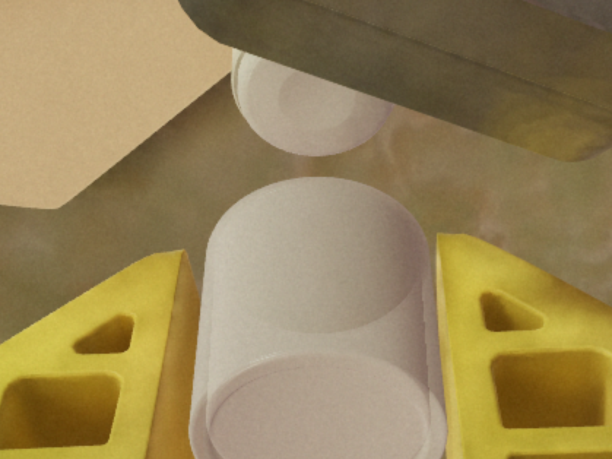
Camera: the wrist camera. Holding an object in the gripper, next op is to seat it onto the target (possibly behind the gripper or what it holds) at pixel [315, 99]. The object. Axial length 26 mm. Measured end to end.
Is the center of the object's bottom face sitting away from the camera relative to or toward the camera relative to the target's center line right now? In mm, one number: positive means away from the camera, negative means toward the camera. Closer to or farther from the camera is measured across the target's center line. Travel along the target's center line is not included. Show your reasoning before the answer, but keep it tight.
Leading end at (317, 261), target at (315, 99)
Gap along the axis ≈ 29.2 mm
Pushed straight on, it lands at (318, 109)
Its miss has a component of 10.0 px away from the camera
Scale that way ≈ 6.33 px/mm
Offset = 10.0 / 6.33 = 1.6 mm
So: 1.6
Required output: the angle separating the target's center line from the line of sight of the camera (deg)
35°
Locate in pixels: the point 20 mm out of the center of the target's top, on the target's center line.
(314, 198)
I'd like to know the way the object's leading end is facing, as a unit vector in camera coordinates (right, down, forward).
[0.01, -0.69, 0.72]
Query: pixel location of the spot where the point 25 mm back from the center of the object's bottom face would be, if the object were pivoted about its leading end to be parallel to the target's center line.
(316, 429)
